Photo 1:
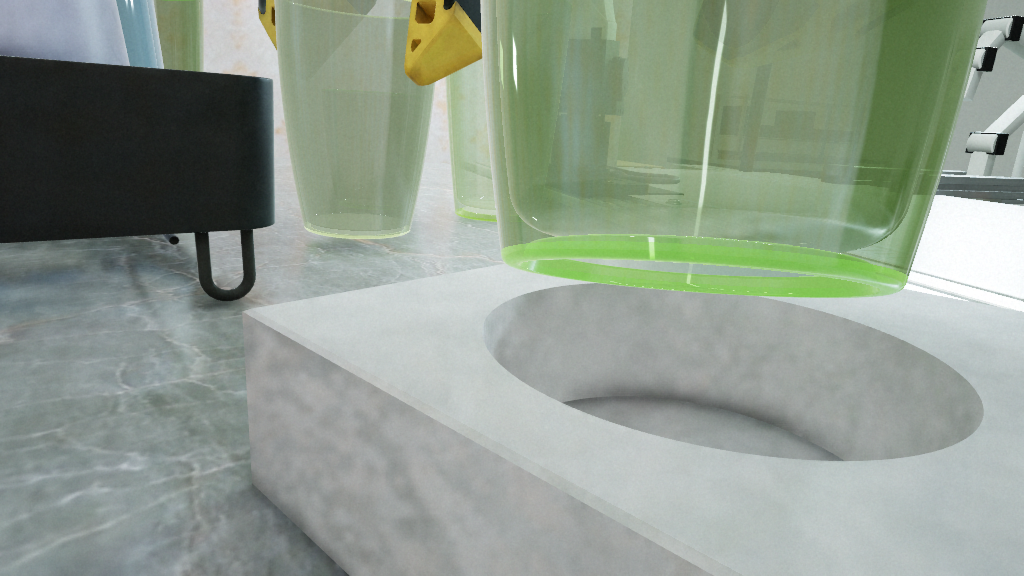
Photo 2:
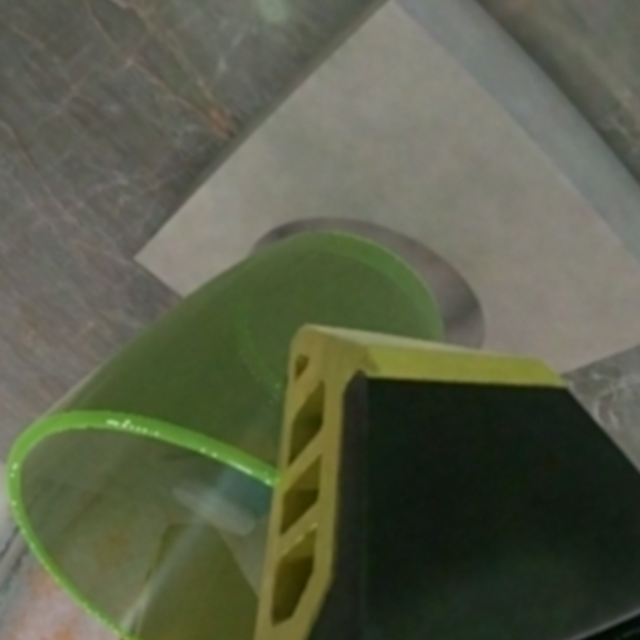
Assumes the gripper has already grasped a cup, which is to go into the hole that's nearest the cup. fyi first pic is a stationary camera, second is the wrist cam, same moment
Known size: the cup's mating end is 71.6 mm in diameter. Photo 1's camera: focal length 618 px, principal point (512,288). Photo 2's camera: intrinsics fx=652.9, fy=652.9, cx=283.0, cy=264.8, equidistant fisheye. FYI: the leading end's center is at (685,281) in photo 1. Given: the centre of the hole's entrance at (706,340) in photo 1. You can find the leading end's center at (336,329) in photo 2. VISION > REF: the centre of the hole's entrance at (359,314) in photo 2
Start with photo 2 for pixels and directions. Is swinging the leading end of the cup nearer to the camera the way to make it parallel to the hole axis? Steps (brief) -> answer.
If it were straight, the cup would be seen about 54° from end-on
It's seen about 37° from end-on
Its tail end leans 54 - 37 = 17° nearer to the camera, so its leading end points further from the camera
Answer: yes
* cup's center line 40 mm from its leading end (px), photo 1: (704,44)
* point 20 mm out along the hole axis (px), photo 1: (725,220)
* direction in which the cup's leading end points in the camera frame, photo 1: [-0.09, 1.00, -0.04]
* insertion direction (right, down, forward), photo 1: [-0.06, 0.96, 0.26]
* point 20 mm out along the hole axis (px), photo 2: (338,368)
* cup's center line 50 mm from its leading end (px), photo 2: (272,447)
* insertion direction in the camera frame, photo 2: [0.36, -0.69, 0.63]
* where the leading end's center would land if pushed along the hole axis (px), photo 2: (346,305)
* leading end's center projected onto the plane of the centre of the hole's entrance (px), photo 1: (678,333)
